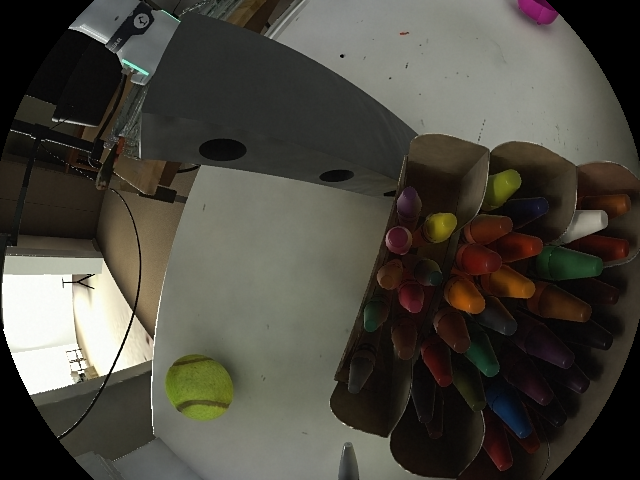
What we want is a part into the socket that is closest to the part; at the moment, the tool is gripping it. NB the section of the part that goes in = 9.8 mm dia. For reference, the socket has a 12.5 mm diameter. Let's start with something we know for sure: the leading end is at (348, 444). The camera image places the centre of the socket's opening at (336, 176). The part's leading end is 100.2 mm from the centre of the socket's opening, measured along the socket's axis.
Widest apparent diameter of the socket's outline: 35 px
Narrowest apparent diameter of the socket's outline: 12 px
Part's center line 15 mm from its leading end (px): (348, 465)
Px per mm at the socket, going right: 2.8
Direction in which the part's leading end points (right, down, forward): [-0.07, -0.99, 0.09]
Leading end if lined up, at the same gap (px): (353, 427)
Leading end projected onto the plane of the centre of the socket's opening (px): (329, 165)
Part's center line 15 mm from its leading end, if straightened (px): (348, 465)
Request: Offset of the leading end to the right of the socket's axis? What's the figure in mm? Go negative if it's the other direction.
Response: -2
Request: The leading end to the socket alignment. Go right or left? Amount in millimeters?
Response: Right, 2 mm
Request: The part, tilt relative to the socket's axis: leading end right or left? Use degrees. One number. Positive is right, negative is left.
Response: 0
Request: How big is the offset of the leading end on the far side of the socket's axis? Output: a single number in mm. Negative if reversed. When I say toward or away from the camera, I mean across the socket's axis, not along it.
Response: -10
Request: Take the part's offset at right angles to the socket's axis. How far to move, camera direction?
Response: 10 mm away from the camera.
